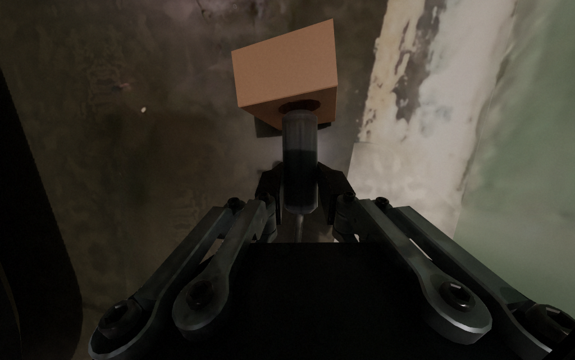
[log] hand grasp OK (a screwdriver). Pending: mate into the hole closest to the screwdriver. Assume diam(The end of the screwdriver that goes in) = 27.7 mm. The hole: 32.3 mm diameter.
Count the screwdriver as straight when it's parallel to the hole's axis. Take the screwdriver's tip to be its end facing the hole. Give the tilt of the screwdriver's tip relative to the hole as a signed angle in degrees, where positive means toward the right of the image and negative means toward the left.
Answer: +6°

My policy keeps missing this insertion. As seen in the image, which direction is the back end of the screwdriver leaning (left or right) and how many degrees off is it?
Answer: Left, 6 degrees
